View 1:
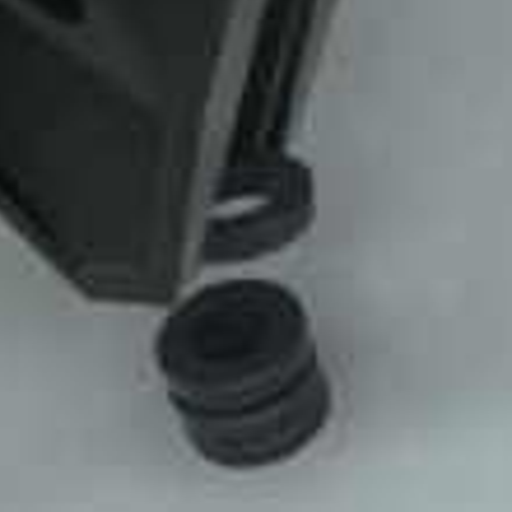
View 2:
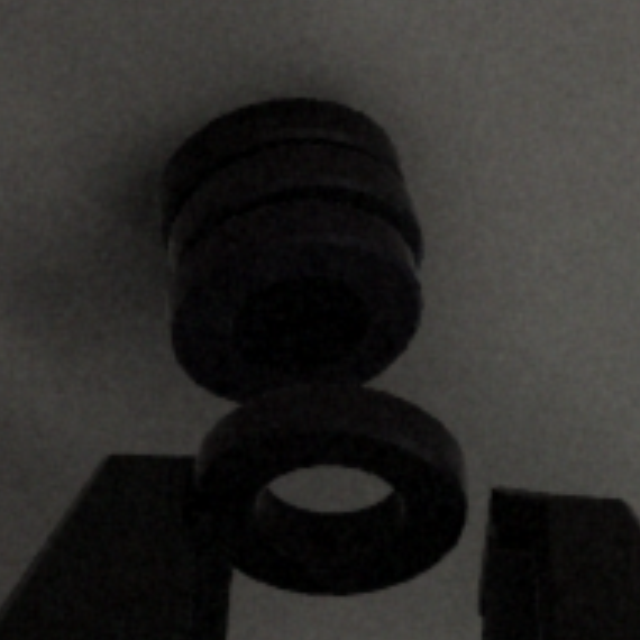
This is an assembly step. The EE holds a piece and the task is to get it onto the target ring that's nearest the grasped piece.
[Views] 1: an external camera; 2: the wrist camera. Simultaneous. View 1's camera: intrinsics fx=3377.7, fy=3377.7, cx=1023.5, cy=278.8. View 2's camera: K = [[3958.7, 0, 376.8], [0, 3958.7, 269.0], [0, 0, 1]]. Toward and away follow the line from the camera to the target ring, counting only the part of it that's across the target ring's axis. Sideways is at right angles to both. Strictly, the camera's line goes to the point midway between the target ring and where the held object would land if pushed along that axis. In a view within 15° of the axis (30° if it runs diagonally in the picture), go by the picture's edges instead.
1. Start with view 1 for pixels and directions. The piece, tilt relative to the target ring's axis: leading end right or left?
Left

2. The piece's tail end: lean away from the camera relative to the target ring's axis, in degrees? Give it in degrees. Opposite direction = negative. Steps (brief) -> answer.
If it were straight, the piece would be seen about 48° from end-on
It's seen about 57° from end-on
Its tail end leans 57 - 48 = 9° farther from the camera, so its leading end points closer to the camera
Answer: 9

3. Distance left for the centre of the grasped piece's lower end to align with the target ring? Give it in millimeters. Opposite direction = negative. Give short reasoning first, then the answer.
Leading end at (240, 220), target ring at (229, 331)
Gap along the axis ≈ 9.6 mm
Pushed straight on, it lands at (281, 327)
Its miss has a component of 49.7 px right
Scale that way ≈ 16.47 px/mm
Offset = 49.7 / 16.47 = 3.0 mm
Answer: 3.0
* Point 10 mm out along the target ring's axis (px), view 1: (184, 219)
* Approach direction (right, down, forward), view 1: [0.10, 0.68, 0.73]
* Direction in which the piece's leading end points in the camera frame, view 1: [0.08, 0.81, 0.58]
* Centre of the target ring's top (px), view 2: (299, 327)
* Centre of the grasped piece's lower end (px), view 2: (331, 467)
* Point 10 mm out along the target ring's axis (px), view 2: (346, 533)
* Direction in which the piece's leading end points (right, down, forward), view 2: [0.01, -0.74, 0.68]
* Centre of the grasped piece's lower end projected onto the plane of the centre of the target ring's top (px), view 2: (285, 268)
